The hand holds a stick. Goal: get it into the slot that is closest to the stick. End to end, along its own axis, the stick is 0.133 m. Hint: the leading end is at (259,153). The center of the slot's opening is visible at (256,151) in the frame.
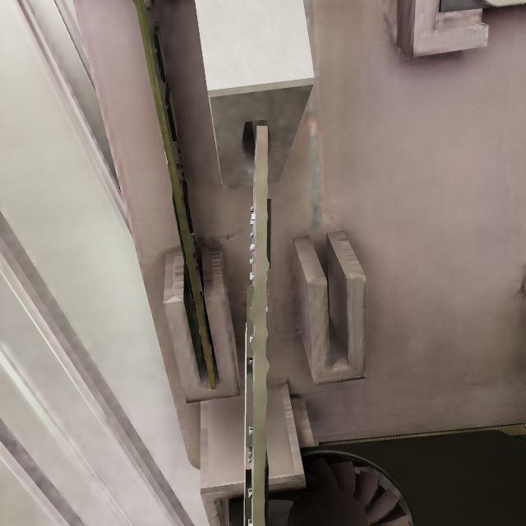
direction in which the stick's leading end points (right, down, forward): [0.01, -1.00, 0.02]
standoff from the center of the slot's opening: 3.0 mm
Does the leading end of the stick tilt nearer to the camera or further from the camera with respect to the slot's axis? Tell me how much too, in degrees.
nearer, 2°
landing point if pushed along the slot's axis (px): (256,133)
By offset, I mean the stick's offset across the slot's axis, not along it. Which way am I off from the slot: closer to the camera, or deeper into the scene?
Closer to the camera.
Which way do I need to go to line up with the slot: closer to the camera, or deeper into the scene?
Deeper into the scene.
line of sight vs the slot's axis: 76°
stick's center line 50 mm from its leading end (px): (255,506)
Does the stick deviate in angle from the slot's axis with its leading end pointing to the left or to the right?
right
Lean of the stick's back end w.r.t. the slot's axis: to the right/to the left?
left
